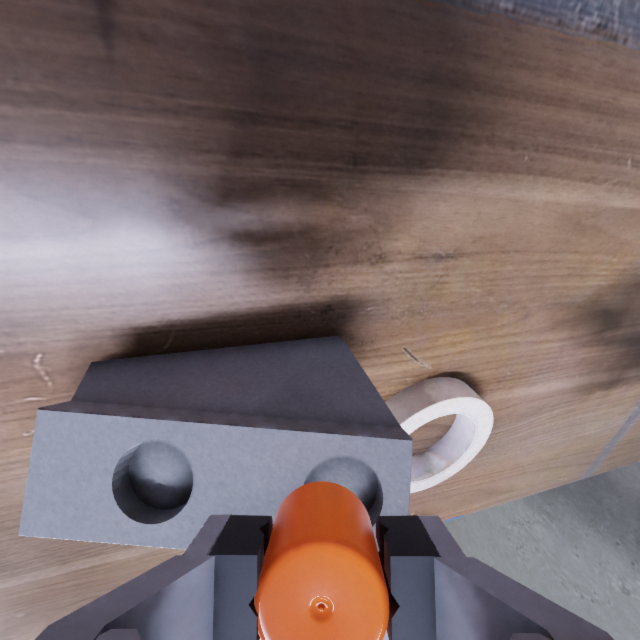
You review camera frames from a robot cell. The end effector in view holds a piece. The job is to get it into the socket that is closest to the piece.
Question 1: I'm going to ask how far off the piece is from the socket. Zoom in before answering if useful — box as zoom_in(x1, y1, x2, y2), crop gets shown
zoom_in(170, 290, 520, 640)
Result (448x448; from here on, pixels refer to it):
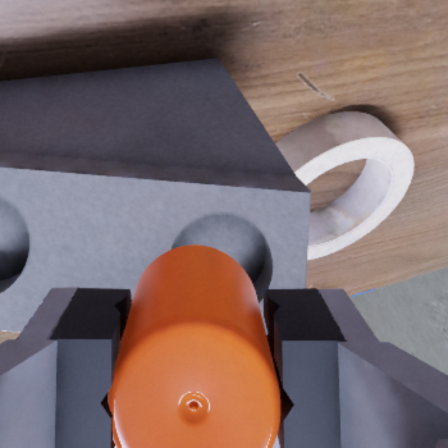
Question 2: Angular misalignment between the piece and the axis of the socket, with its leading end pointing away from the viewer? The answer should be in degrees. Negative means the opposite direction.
-1
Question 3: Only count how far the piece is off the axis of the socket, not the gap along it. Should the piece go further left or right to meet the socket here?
right
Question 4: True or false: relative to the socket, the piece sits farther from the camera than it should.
False
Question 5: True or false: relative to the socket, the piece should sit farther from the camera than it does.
True
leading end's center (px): (194, 309)
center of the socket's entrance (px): (220, 265)
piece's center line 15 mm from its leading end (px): (194, 363)
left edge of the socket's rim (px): (168, 270)
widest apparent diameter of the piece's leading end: 132 px
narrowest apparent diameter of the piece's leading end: 126 px
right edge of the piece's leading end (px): (258, 304)
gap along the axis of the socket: 35 mm
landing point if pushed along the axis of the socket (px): (193, 239)
